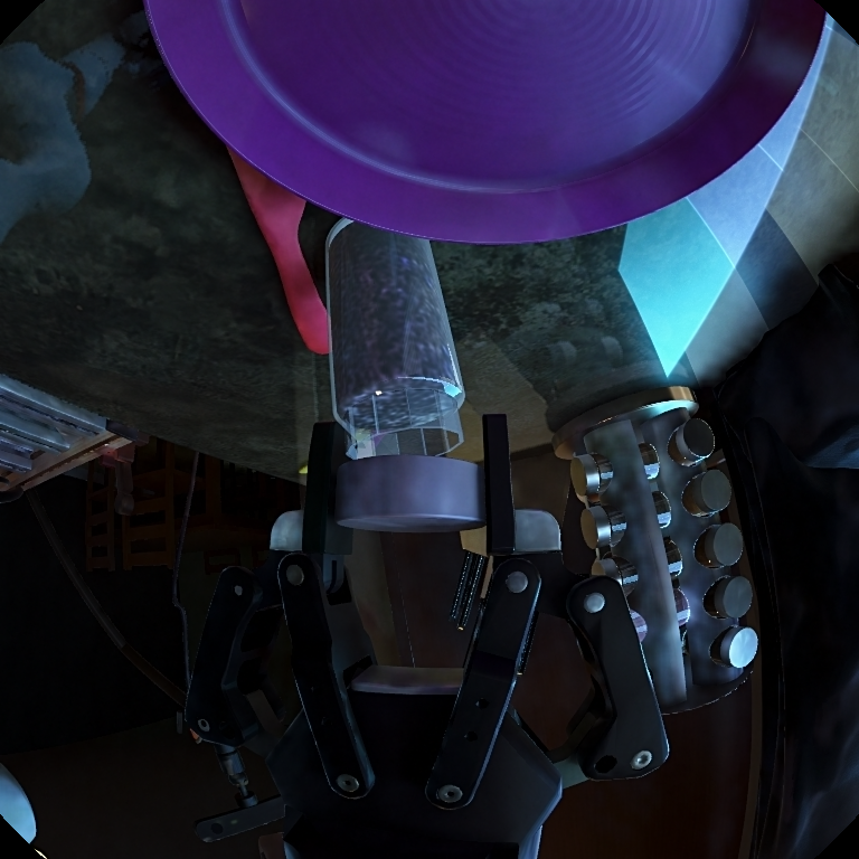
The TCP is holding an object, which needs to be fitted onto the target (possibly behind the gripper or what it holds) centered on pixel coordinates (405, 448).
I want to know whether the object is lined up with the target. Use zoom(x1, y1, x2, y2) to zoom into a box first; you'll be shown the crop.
zoom(280, 370, 520, 610)
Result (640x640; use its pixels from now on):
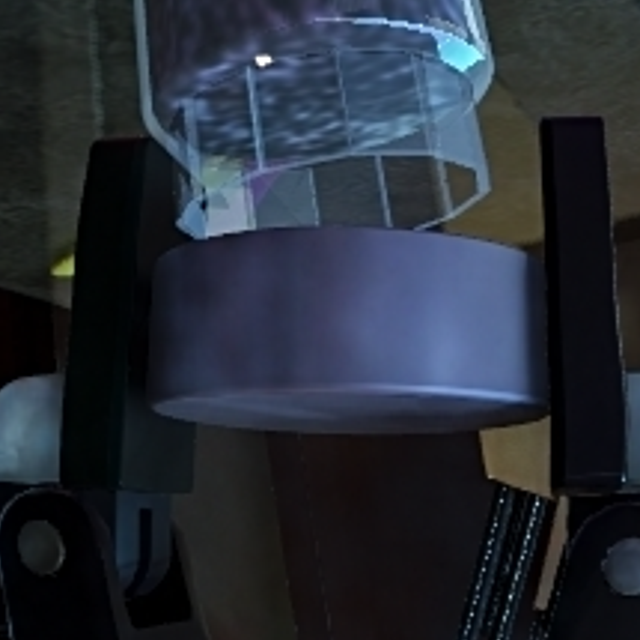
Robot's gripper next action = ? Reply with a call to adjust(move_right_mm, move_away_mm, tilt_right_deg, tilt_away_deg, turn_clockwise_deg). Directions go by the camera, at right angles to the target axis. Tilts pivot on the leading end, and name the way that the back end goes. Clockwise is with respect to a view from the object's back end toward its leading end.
adjust(-0.7, 4.9, 10, 0, 0)
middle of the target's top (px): (335,209)
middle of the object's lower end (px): (352,279)
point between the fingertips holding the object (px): (353,143)
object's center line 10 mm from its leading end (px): (351,371)
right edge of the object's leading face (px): (549,279)
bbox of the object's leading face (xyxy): [154, 224, 551, 317]
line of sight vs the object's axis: 76.9°
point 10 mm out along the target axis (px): (348,293)
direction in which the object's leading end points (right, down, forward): [0.01, -0.94, 0.34]
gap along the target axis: 9.6 mm
